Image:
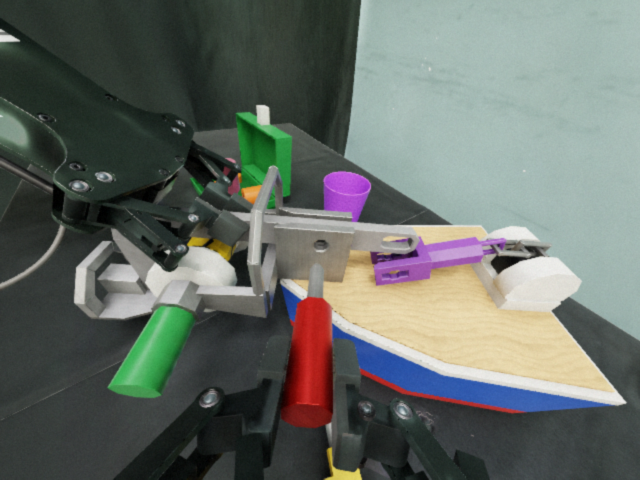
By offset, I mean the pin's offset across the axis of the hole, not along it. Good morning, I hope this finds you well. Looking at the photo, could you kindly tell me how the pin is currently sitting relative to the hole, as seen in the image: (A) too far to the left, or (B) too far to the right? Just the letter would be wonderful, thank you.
A

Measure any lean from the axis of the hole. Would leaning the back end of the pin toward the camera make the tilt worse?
Yes

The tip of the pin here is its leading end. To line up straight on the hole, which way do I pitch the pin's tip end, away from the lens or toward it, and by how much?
Toward the lens, 12°

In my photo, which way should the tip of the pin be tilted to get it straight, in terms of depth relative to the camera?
Toward the camera
